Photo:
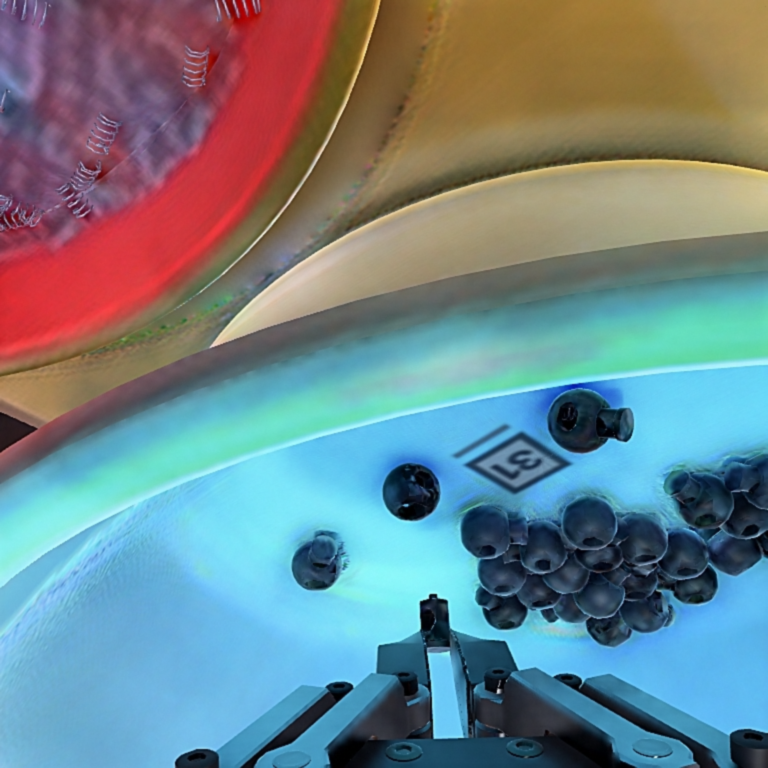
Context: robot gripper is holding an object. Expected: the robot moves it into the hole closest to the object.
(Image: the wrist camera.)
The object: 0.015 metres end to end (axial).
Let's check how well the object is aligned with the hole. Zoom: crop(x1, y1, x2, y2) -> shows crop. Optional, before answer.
crop(270, 470, 510, 710)
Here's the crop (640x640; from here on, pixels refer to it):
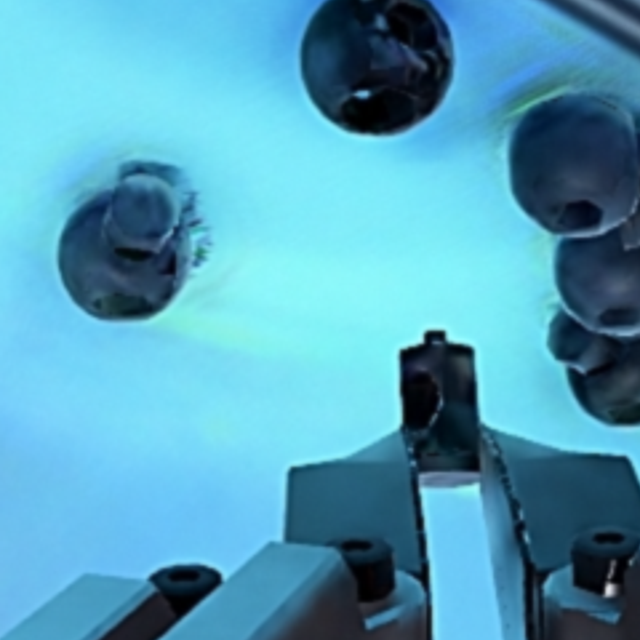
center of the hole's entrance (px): [379, 110]
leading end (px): [435, 332]
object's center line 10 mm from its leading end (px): [441, 427]
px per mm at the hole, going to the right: 8.7
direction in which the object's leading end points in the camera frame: [-0.03, -0.87, 0.49]
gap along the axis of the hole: 25.9 mm
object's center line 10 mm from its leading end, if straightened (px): [441, 421]
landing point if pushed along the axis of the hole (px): [420, 124]

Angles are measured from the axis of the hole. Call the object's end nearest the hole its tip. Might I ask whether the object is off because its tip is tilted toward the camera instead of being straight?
Yes

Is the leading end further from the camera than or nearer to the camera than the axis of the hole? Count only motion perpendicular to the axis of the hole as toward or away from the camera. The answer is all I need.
further

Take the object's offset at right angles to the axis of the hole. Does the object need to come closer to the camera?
Yes.
